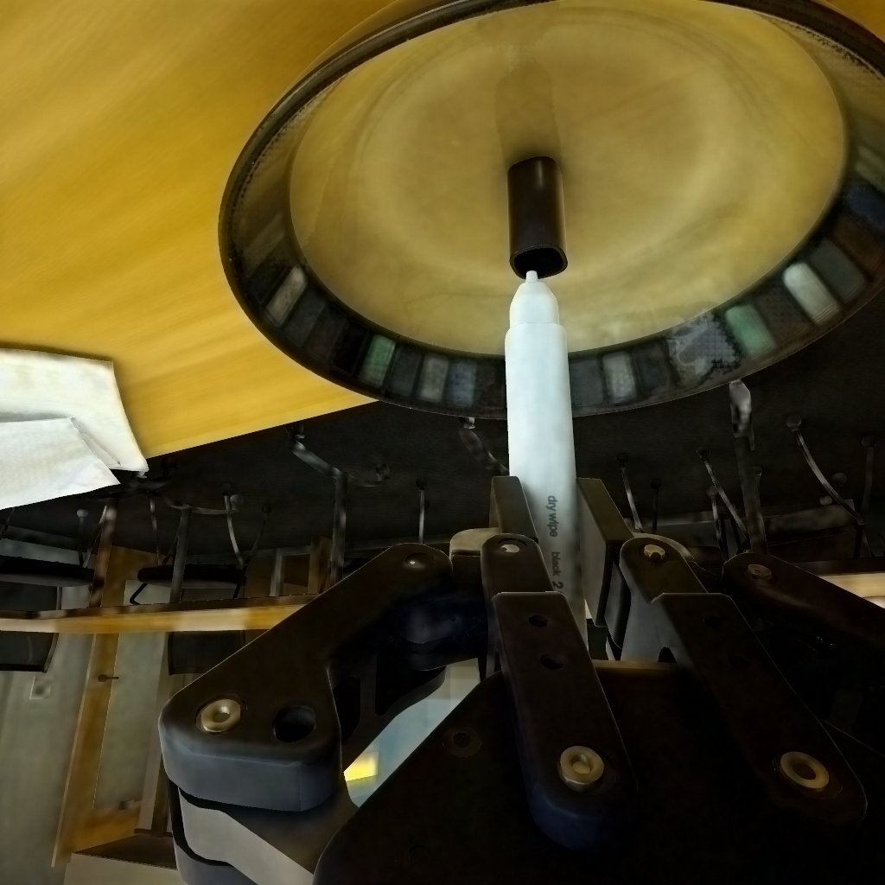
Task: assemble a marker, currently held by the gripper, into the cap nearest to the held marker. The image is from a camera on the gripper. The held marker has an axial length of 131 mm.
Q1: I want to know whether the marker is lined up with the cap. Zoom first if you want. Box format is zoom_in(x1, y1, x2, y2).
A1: zoom_in(440, 190, 640, 390)
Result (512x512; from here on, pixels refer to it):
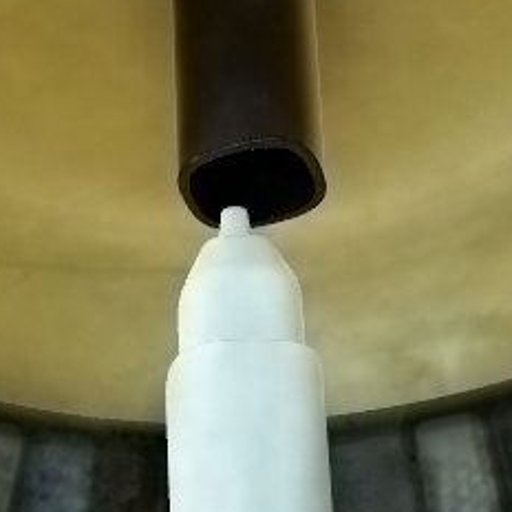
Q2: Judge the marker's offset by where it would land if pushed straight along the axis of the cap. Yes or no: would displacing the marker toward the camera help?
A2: No
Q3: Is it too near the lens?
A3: Yes
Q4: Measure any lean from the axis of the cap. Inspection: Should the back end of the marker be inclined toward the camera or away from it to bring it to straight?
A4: The back end should be inclined 4° away from the camera.
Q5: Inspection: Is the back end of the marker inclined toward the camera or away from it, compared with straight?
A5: The back end is inclined 4° toward the camera.
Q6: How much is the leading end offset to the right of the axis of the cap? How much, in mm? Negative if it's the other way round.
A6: -2.4
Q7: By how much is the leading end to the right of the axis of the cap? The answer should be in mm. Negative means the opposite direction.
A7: -2.4
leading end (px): (233, 210)
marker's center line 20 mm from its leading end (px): (241, 346)
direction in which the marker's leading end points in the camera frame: [0.01, -0.92, 0.40]
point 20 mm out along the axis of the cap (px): (260, 326)
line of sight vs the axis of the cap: 55 deg
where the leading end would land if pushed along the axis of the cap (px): (232, 179)
